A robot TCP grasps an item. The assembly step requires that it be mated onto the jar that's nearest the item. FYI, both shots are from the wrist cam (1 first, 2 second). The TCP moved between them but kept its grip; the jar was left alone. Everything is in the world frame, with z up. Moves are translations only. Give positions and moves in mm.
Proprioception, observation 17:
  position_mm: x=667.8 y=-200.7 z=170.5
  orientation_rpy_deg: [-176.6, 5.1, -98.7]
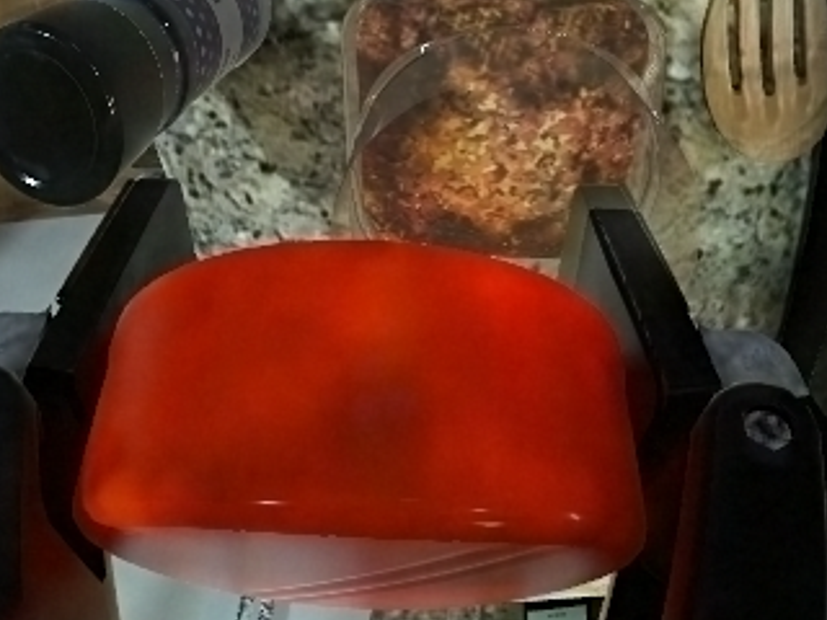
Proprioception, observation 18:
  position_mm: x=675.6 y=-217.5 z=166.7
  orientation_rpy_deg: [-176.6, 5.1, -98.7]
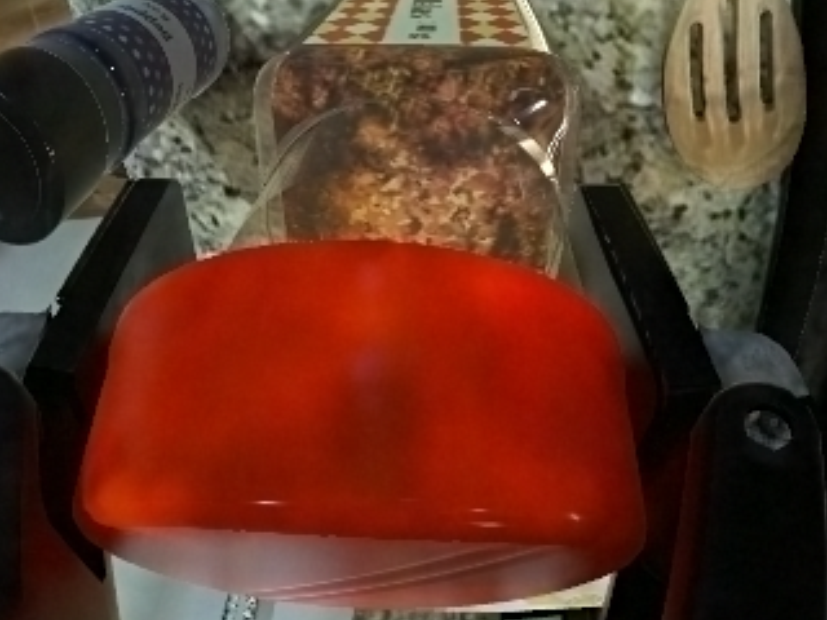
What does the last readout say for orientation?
[-176.6, 5.1, -98.7]
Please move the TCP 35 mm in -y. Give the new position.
x=675.6 y=-252.5 z=166.7
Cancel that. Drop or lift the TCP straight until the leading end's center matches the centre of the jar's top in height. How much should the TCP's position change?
x=0.0 y=0.0 z=-14.9
